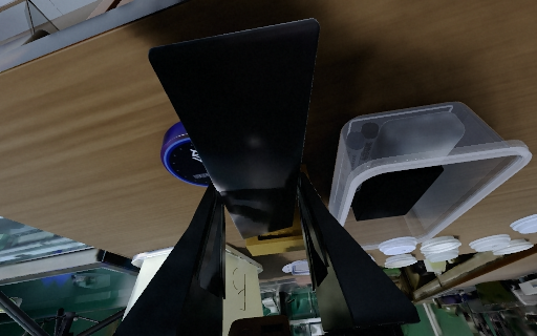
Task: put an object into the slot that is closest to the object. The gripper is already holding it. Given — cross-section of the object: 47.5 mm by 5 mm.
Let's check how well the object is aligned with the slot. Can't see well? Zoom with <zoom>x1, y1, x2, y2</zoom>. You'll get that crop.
<zoom>140, 90, 340, 290</zoom>
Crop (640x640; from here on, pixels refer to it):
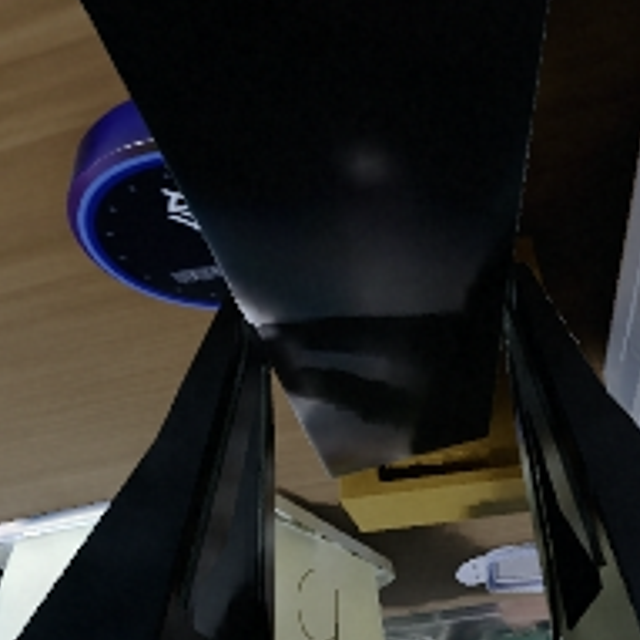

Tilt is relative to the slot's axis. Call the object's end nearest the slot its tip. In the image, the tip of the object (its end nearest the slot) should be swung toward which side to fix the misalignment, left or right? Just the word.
right

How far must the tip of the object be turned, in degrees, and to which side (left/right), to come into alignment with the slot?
4 degrees, right

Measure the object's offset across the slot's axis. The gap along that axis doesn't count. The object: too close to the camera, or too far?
Too far

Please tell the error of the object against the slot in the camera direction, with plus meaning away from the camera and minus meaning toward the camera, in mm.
+5.2 mm

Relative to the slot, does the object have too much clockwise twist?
No.

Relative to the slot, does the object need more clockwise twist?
Yes.

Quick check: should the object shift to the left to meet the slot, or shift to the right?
It should shift to the right.

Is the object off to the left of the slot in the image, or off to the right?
It's off to the left.

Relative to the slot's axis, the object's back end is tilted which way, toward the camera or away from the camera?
toward

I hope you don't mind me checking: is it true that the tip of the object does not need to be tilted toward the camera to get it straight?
No

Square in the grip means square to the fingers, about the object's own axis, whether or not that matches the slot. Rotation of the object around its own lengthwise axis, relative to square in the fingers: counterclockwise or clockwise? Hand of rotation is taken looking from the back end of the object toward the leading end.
counterclockwise

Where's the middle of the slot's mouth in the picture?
(459, 462)

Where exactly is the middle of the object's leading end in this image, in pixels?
(408, 451)

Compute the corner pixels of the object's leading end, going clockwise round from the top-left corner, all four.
(326, 464), (485, 422), (490, 437), (329, 481)

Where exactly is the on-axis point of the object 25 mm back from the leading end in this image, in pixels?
(404, 422)

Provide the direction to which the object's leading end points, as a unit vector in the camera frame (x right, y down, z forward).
[0.04, 0.52, 0.85]

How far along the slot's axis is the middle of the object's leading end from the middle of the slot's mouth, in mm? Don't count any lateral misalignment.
Unclear at this size: about 0 to 20 mm. A closer look would settle it.

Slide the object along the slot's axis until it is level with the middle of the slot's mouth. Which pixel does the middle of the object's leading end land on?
(412, 460)

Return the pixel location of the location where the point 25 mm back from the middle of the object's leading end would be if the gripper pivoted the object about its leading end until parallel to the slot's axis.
(395, 416)
